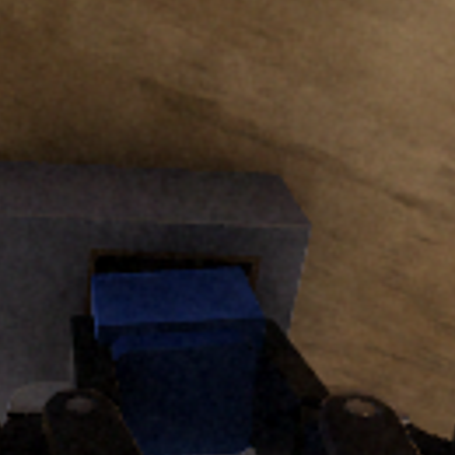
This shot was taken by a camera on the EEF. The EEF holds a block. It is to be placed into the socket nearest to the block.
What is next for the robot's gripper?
Roll the block 6.4 degrees clockwise, as seen from its rear end. Then guide it straight in.
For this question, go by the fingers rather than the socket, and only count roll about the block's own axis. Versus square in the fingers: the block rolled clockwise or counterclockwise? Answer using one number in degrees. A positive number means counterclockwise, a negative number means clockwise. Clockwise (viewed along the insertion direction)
4.7
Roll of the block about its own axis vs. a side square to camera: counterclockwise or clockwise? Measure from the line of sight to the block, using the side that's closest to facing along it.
Clockwise
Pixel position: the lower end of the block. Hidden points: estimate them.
[165, 333]
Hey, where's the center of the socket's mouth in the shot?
[165, 323]
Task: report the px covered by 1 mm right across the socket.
4.5
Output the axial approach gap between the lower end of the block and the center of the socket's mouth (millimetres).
3.4 mm
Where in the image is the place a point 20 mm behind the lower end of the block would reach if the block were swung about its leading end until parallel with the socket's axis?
[179, 393]
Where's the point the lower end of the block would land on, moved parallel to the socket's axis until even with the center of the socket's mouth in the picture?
[163, 324]
